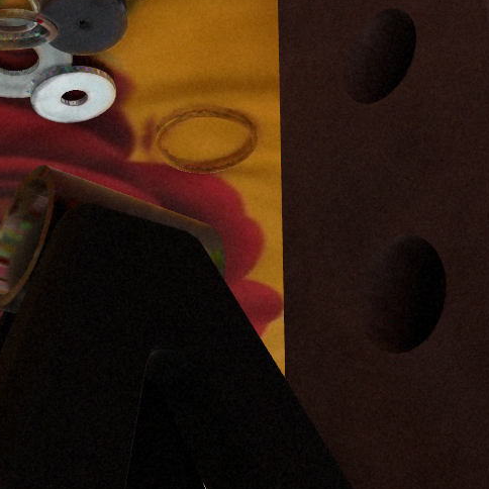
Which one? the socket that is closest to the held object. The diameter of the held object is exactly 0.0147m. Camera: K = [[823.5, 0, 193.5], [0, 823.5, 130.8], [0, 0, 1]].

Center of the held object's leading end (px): (186, 287)
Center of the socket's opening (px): (399, 292)
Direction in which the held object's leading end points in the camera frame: [0.82, 0.35, 0.45]
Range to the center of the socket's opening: 11.6 cm
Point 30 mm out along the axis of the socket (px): (214, 240)
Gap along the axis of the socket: 34.0 mm
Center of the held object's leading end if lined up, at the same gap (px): (185, 232)
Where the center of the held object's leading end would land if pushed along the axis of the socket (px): (407, 341)
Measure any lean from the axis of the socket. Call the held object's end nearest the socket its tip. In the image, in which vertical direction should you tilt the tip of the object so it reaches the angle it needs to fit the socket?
Up
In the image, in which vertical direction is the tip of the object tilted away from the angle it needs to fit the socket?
Down
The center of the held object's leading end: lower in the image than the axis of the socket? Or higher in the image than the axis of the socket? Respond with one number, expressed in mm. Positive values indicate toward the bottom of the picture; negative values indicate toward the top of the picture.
5.9
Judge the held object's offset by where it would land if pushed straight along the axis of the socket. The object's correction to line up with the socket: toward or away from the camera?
Away
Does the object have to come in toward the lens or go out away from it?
out
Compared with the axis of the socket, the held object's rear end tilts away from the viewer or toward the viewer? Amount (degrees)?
0°
